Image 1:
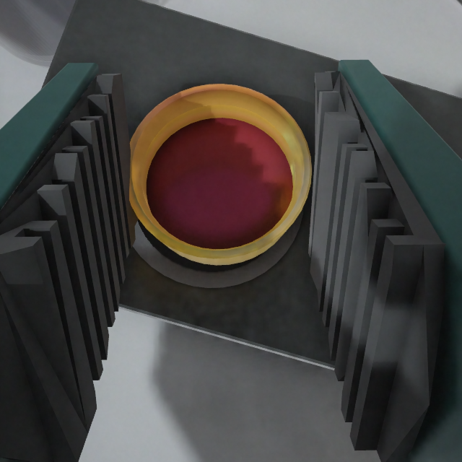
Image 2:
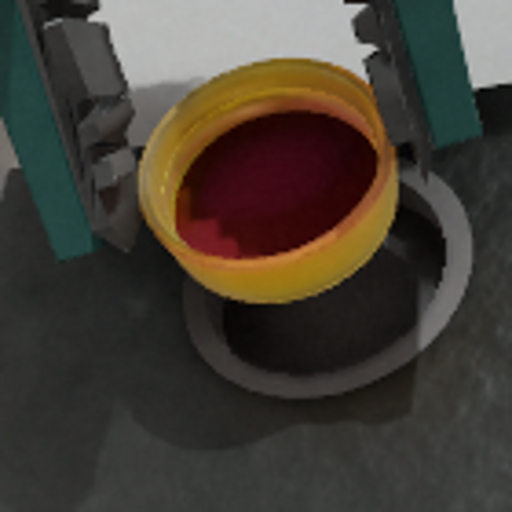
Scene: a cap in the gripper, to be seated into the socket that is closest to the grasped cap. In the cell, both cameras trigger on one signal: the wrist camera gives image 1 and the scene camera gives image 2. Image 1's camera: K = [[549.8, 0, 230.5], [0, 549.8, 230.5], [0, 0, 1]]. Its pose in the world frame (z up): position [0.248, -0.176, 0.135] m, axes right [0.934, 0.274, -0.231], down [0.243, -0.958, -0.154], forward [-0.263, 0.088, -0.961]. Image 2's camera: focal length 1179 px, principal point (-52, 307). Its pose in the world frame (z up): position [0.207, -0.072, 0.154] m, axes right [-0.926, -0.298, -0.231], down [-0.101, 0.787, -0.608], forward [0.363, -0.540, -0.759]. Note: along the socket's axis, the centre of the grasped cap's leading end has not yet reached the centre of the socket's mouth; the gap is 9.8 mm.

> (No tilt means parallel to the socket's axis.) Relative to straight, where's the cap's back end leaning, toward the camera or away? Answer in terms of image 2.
It's leaning toward the camera.

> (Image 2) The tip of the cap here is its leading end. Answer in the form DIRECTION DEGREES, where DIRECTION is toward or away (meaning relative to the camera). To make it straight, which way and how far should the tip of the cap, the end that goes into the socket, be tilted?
toward 5

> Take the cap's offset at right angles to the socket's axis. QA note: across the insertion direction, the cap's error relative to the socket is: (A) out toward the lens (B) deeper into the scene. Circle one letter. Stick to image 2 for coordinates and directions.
B

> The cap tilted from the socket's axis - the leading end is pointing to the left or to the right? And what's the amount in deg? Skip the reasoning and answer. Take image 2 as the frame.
5 degrees left

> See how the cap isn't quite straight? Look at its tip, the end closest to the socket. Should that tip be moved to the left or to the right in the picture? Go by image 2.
Right

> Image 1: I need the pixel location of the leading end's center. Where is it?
(220, 190)

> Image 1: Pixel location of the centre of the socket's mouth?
(212, 194)

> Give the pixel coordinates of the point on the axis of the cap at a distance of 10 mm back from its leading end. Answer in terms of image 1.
(217, 166)

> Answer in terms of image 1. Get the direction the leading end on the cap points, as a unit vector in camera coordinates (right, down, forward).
[0.01, 0.27, 0.96]

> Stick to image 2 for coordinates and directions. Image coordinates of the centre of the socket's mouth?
(318, 268)

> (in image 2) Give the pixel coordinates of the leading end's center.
(281, 209)

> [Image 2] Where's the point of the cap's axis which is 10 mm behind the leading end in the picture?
(260, 158)

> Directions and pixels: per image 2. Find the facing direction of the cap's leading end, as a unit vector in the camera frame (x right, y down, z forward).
[0.44, 0.47, 0.76]

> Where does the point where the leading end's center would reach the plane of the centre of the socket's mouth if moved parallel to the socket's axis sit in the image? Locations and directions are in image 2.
(309, 256)

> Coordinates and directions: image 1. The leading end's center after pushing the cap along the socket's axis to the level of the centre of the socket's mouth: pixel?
(216, 205)

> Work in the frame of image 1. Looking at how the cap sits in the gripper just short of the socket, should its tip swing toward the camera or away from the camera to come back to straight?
Its tip should swing 3° away from the camera.

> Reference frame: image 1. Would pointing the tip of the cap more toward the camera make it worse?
Yes
